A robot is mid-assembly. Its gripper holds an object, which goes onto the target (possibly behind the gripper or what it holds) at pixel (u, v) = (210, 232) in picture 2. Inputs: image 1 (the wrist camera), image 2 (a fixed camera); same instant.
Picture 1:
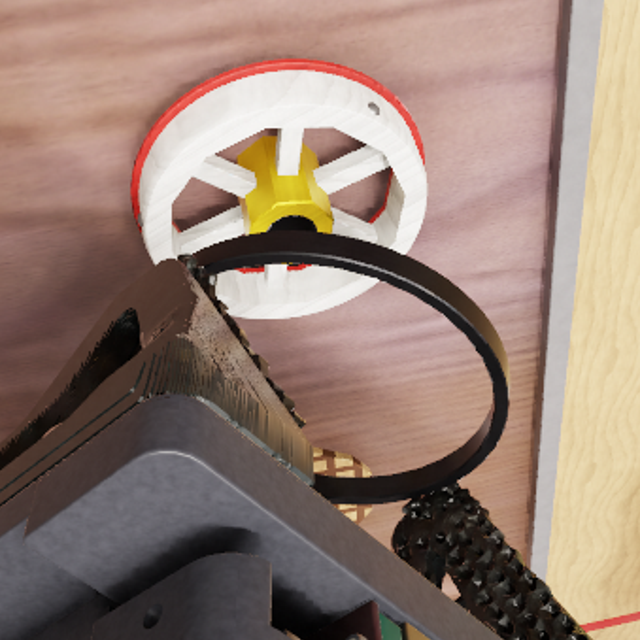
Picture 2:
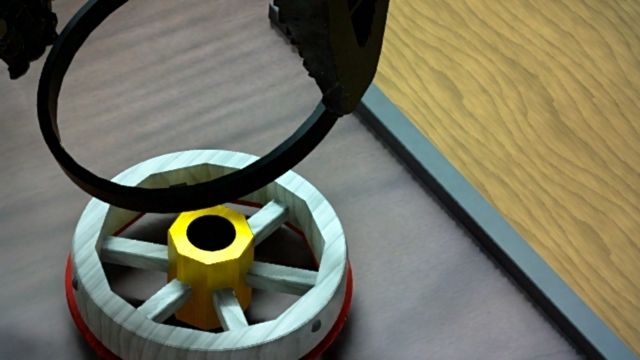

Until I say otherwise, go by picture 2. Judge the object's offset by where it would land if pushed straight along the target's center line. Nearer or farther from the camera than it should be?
farther
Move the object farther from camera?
No
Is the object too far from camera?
Yes
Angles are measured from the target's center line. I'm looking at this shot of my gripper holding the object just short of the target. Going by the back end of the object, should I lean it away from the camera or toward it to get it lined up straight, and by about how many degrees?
Away from the camera, 7°
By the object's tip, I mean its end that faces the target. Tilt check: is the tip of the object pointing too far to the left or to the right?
right
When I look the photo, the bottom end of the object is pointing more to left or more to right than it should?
right
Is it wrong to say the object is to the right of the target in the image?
Yes
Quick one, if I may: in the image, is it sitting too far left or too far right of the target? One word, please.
left
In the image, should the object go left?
No
